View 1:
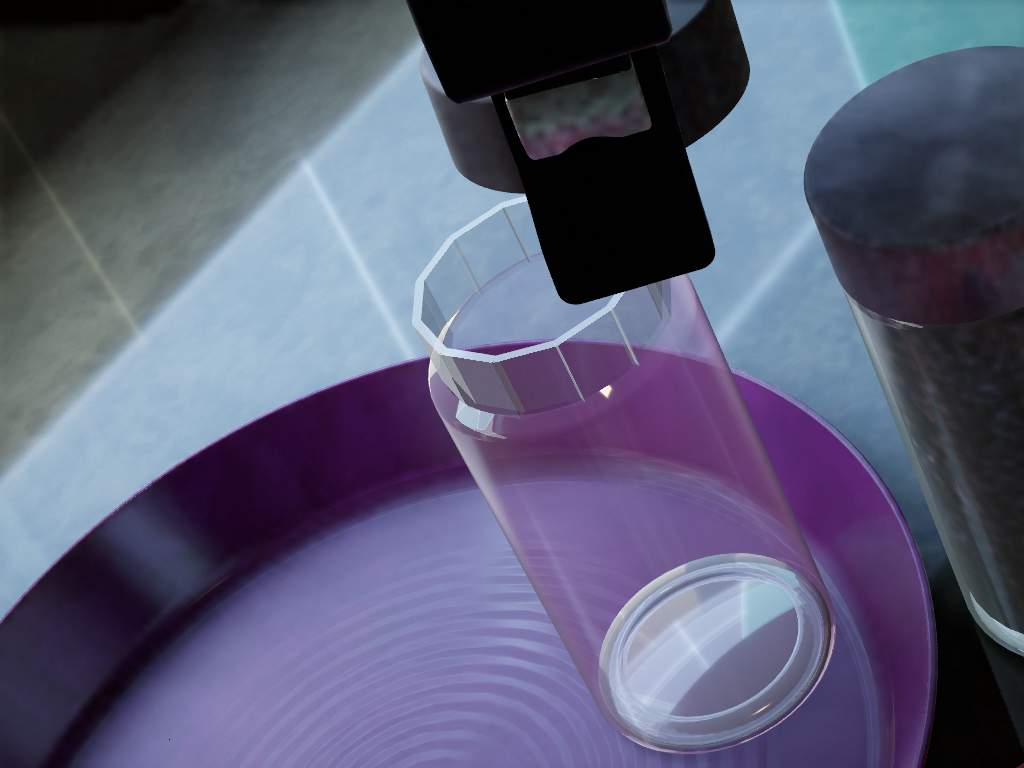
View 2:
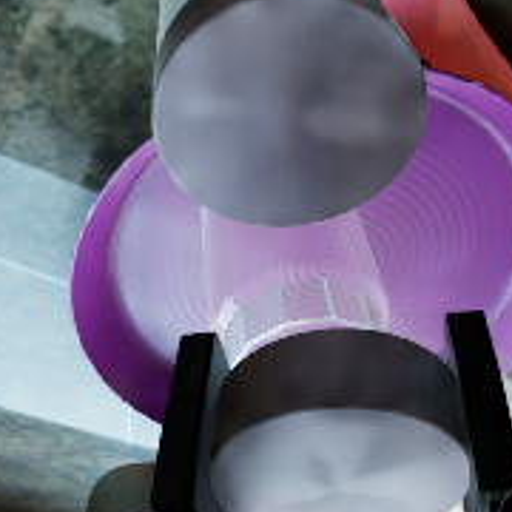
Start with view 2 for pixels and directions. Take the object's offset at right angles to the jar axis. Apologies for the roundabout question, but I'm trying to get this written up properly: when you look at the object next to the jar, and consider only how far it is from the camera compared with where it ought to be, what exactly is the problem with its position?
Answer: It's too close to the camera

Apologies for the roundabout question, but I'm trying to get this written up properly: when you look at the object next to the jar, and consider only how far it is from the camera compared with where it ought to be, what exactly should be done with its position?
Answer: Move it farther from the camera

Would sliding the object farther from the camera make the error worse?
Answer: No

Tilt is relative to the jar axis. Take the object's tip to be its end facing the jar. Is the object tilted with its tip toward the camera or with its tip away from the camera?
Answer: It's tilted 4.1° with its tip away from the camera.

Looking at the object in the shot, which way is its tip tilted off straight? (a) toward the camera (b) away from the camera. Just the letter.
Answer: b

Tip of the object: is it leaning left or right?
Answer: Right.

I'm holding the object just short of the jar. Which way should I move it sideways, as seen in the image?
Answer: Left.
